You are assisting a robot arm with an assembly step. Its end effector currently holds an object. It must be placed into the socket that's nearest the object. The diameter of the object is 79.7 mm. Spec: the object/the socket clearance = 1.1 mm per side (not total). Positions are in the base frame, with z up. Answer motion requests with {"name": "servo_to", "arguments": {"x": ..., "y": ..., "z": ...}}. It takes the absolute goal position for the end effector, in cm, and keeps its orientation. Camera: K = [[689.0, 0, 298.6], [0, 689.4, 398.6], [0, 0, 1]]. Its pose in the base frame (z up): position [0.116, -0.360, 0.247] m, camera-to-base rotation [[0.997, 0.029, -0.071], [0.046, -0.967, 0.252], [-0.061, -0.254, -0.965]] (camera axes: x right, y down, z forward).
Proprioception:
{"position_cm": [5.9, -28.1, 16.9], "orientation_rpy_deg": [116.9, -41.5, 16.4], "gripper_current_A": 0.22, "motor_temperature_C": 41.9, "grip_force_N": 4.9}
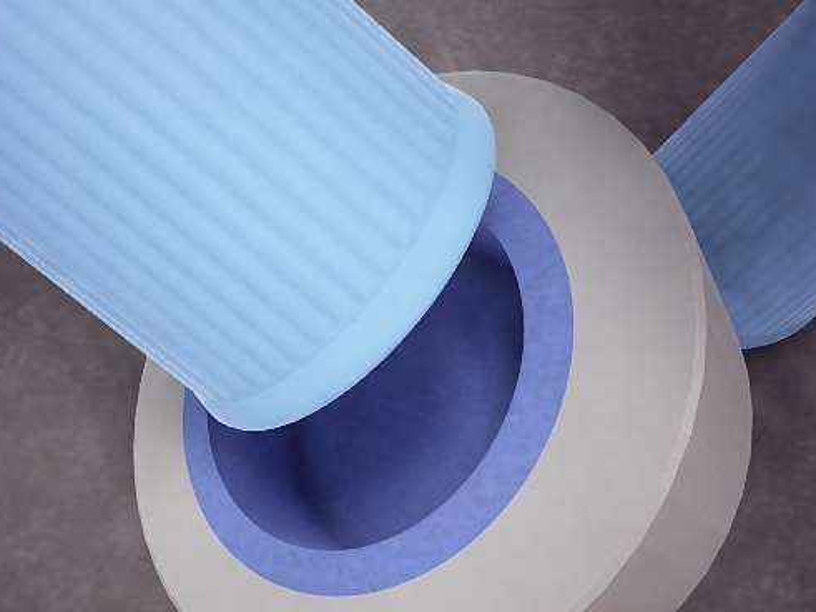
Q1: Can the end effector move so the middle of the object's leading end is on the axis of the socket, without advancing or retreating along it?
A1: {"name": "servo_to", "arguments": {"x": 5.4, "y": -29.7, "z": 16.6}}
